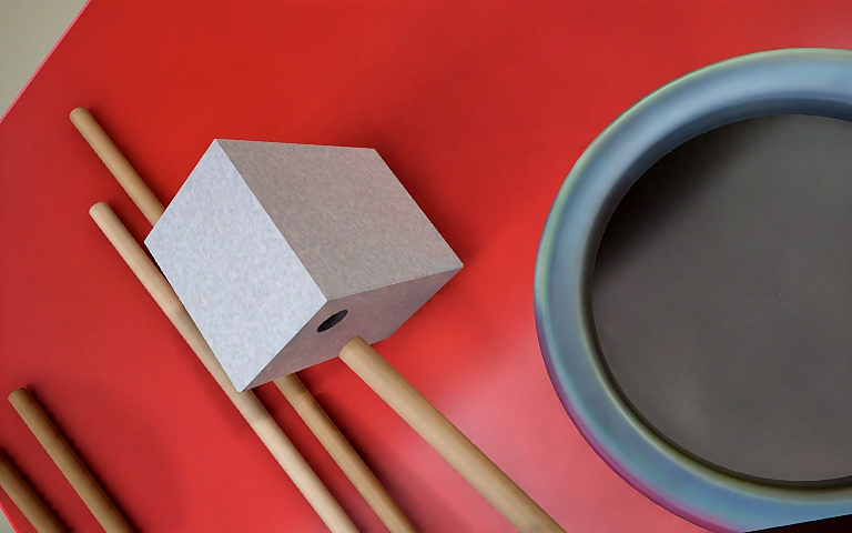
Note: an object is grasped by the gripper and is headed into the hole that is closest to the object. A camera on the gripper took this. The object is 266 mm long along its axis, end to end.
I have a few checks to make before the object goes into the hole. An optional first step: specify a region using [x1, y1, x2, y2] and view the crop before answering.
[270, 230, 470, 430]
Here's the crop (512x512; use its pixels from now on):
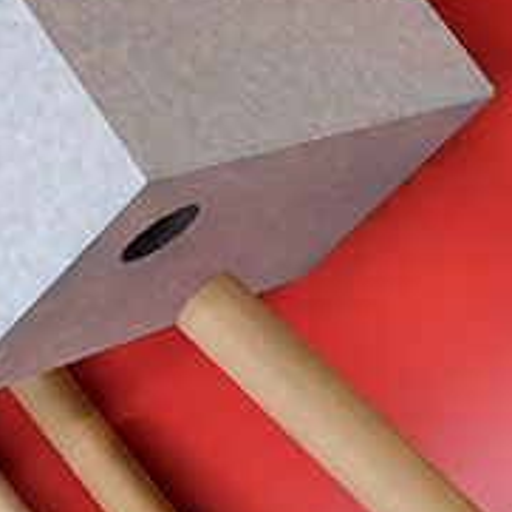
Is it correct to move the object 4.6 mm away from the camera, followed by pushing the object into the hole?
Not yet. That move goes the wrong way. Swing the object's rear end 11° left, pivoting on its leading end. Move the object 4.6 mm toward the camera. Then push it straight in.
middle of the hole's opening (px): [160, 234]
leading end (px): [201, 295]
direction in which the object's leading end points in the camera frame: [-0.73, -0.64, 0.24]
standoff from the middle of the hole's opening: 5.6 mm
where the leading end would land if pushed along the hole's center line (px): [166, 245]
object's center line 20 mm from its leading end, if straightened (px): [329, 482]
